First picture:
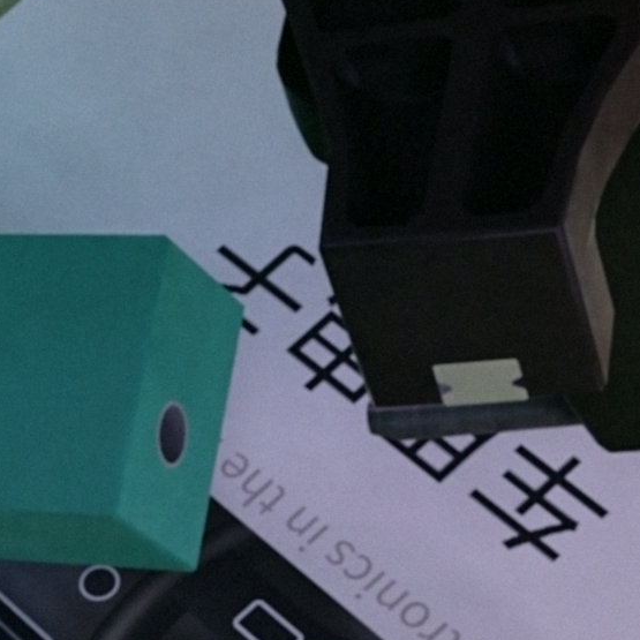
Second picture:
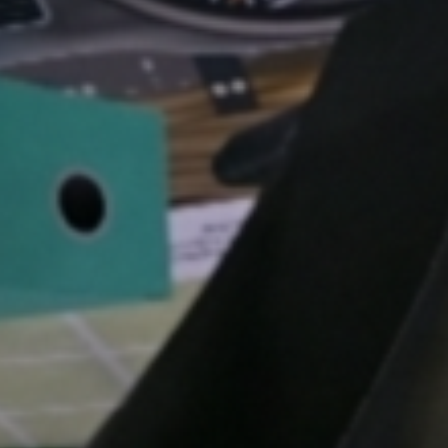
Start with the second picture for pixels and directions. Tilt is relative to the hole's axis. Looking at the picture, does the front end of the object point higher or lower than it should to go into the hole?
lower
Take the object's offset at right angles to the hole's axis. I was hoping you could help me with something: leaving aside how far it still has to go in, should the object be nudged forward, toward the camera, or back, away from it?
back
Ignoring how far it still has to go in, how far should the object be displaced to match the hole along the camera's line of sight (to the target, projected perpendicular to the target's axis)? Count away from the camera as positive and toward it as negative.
+3 mm
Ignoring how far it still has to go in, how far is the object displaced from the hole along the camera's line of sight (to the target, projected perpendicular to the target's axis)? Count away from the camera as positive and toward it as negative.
-3 mm
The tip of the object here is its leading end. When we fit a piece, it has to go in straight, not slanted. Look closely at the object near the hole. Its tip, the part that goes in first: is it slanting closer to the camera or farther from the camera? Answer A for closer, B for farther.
B
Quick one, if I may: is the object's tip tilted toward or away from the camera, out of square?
Away
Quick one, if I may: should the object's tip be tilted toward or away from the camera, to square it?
Toward
